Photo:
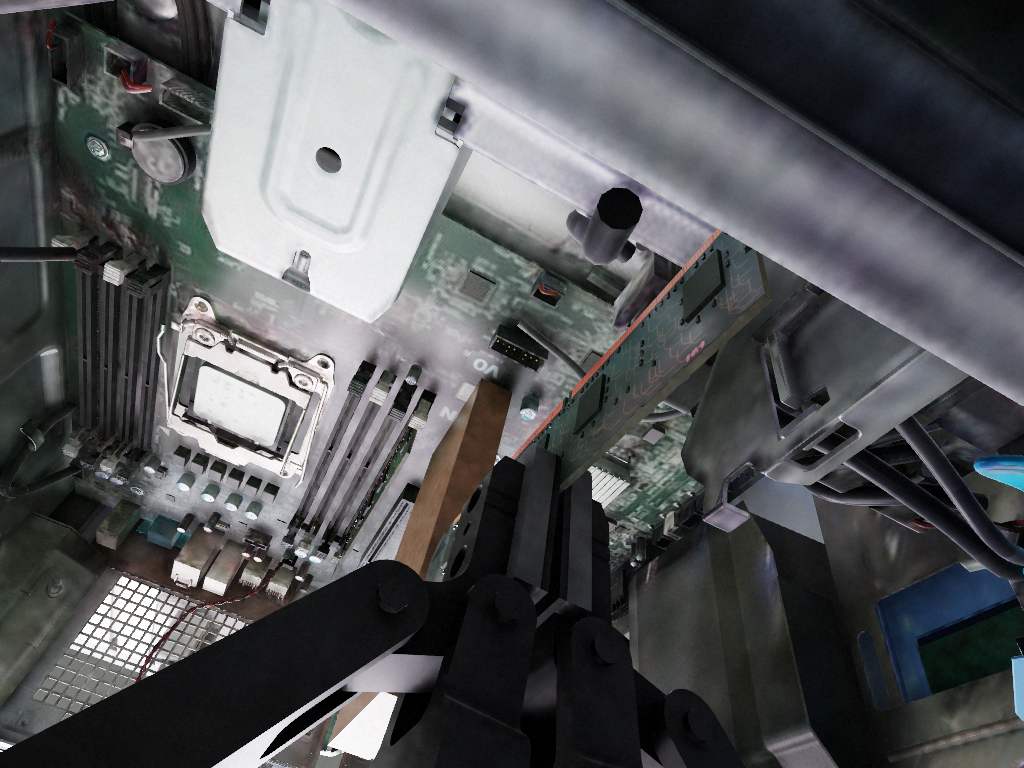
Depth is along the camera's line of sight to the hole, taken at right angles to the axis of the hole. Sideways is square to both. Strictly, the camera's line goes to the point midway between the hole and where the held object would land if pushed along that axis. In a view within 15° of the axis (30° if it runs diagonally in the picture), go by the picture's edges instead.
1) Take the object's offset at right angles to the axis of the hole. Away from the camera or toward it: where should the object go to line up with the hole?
Away from it
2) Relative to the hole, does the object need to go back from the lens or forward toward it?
Back from the lens, 1.9 mm.
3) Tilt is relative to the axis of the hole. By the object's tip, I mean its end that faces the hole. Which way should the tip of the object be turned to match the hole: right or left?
Right
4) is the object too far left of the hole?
yes
